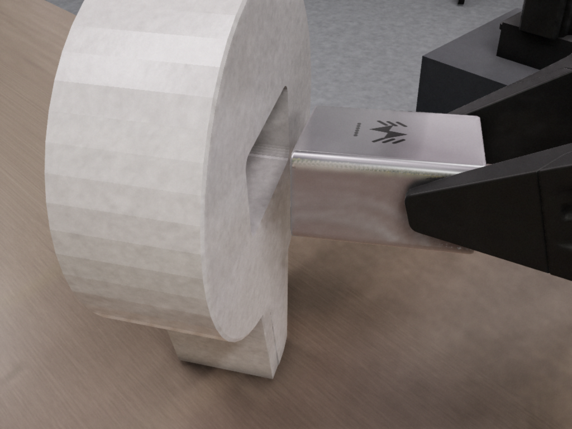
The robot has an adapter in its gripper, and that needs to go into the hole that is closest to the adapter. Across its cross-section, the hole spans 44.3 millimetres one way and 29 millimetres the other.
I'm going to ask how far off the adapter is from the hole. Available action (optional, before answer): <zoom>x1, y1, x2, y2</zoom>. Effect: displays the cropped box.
<zoom>200, 0, 540, 340</zoom>
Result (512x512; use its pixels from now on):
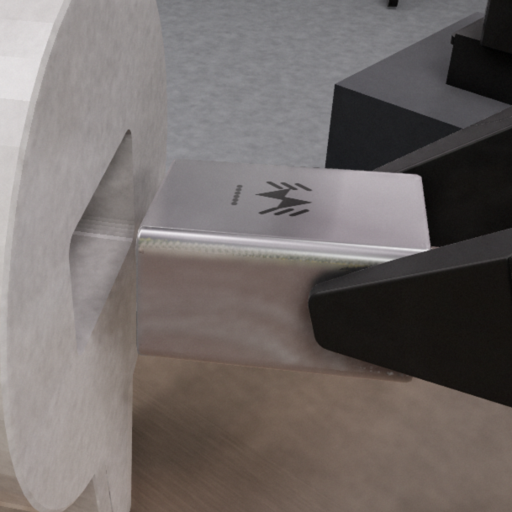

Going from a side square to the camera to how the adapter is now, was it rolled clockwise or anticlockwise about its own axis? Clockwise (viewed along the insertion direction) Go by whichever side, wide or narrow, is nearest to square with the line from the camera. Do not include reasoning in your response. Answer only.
anticlockwise

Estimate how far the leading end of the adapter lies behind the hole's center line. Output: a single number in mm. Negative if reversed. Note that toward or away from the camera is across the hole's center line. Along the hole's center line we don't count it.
3.0

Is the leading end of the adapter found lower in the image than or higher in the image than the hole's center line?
lower

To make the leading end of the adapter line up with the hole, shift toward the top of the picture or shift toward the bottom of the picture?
up

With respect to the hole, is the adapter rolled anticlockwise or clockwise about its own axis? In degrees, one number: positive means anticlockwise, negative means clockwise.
-11

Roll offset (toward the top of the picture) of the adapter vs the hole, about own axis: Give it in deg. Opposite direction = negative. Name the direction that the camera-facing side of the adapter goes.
11

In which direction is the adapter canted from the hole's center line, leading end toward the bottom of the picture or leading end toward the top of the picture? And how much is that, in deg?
down, 3°

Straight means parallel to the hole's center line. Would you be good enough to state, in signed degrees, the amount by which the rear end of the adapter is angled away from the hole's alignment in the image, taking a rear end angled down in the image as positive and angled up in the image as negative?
-3°

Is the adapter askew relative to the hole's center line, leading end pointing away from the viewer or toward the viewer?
toward

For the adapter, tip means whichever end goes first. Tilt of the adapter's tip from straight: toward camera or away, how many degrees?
Toward, 2°

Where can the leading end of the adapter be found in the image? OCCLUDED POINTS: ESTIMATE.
[155, 251]

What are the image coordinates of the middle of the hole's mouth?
[105, 238]

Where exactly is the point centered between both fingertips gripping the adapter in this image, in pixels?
[318, 272]

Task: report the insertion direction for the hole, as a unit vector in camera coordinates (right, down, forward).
[-0.97, -0.14, 0.21]

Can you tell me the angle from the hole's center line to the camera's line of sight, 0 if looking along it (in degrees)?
76°

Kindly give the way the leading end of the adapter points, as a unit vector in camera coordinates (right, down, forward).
[-0.98, -0.10, 0.19]

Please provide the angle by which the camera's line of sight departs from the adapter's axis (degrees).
80°

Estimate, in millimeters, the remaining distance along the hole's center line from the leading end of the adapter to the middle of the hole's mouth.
10.0 mm

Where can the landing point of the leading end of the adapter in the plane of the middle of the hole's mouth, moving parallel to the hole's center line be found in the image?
[108, 245]
